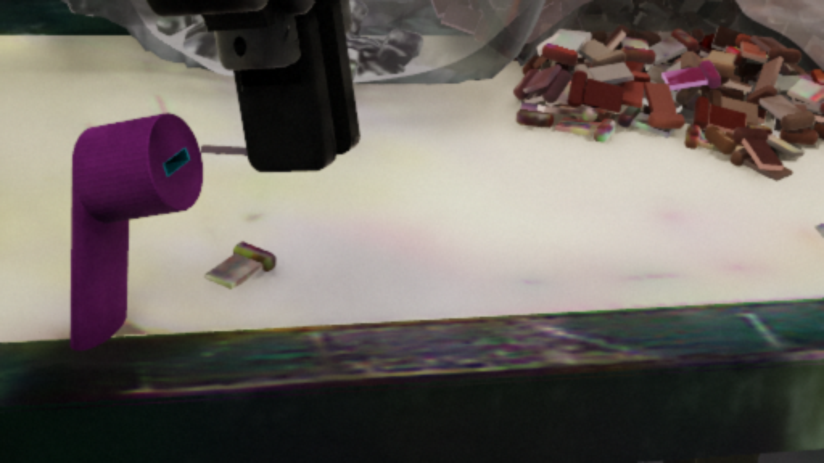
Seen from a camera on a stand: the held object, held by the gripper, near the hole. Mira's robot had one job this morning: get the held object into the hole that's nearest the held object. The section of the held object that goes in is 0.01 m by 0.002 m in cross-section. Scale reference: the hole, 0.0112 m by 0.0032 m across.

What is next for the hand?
Swing the held object's tail end 11° up in the image, pivoting on its leading end. Turn it 24° counterclockwise, as seen from its tail end. Shift the held object 1.5 mm down in the image and 4.7 mm towards the camera. Then guide it straight in.
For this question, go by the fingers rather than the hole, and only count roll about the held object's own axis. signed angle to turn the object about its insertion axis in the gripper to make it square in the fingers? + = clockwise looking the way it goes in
-19°
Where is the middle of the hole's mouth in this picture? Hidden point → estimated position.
x=176, y=161
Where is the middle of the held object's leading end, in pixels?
x=211, y=150
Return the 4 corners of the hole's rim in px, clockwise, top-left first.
x=164, y=163, x=184, y=148, x=188, y=159, x=168, y=175
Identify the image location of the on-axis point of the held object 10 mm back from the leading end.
x=245, y=151
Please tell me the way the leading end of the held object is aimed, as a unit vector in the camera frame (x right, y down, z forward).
[-0.92, -0.07, 0.38]
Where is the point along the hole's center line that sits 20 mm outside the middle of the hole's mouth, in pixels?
x=244, y=150
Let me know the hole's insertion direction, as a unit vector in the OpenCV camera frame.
[-0.90, 0.13, 0.42]
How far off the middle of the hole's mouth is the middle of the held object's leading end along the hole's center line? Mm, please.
7.7 mm
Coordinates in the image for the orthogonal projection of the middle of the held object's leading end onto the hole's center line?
x=202, y=157
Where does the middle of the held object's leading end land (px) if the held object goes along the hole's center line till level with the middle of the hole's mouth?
x=185, y=154
